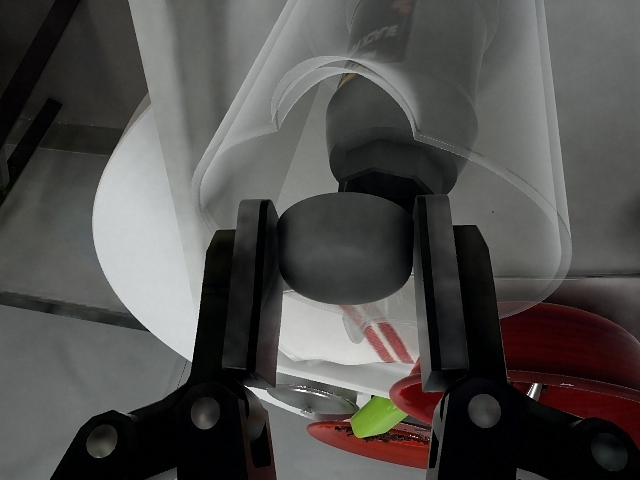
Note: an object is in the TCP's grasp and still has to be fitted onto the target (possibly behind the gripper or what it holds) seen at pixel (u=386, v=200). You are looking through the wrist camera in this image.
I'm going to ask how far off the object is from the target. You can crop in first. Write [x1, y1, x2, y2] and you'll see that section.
[140, 50, 450, 360]
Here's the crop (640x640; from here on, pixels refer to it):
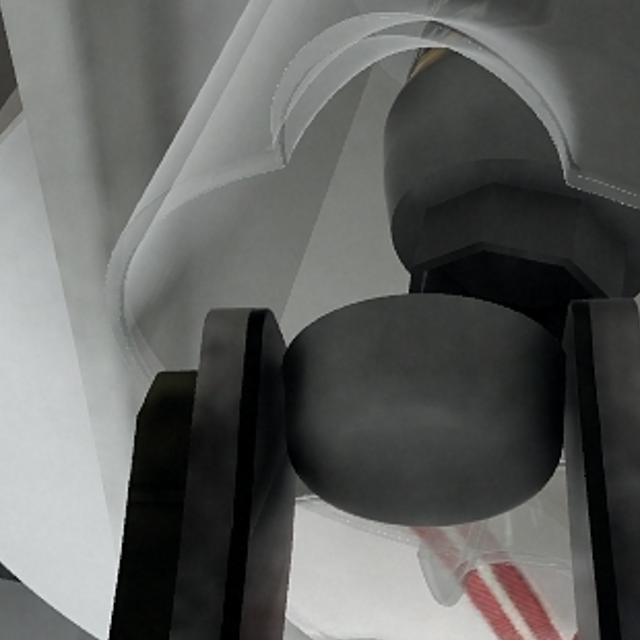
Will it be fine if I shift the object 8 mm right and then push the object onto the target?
Not yet. Swing the object's back end 10° left and 3° farther from the camera, pivoting on its leading end. Then make that move, and push it straight on.
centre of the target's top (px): (508, 311)
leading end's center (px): (424, 379)
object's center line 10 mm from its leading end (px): (423, 460)
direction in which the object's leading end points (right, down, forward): [0.03, -0.85, 0.52]
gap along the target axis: 12 mm
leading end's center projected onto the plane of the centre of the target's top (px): (443, 293)
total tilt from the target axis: 11°
